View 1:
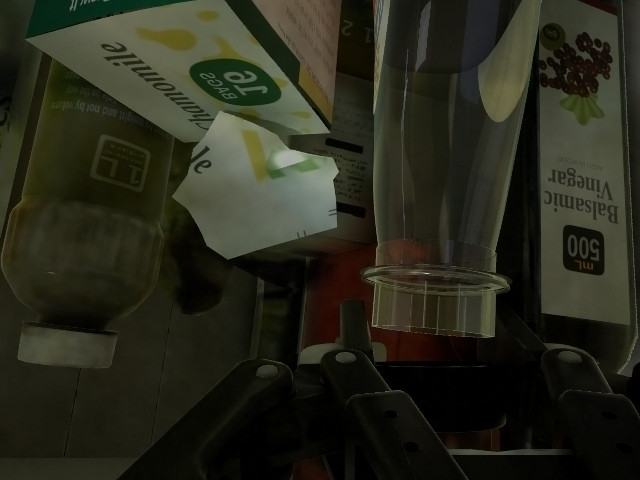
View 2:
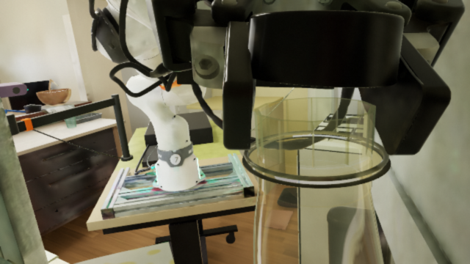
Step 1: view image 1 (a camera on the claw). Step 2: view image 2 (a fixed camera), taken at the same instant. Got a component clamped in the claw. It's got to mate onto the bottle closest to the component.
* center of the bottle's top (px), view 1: [430, 331]
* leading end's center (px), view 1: [430, 363]
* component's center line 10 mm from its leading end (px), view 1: [431, 399]
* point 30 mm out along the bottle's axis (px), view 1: [424, 440]
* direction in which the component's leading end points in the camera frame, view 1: [0.00, -0.98, 0.19]
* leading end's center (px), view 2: [316, 77]
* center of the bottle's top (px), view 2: [311, 107]
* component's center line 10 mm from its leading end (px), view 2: [319, 40]
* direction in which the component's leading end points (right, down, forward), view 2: [-0.02, 0.96, 0.29]
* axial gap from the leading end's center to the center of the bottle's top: 0.89 cm
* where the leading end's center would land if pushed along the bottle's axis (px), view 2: [316, 108]
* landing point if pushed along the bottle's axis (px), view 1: [432, 331]

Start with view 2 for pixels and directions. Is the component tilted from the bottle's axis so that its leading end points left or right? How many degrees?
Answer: 6 deg left

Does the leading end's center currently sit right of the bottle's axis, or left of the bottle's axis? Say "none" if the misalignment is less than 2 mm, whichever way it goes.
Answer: none

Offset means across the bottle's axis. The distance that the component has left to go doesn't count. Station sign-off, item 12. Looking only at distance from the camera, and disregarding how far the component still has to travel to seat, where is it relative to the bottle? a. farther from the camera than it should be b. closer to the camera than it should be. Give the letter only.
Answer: b

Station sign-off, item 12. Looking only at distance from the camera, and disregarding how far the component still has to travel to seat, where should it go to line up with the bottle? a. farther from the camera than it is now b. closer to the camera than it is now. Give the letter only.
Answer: a
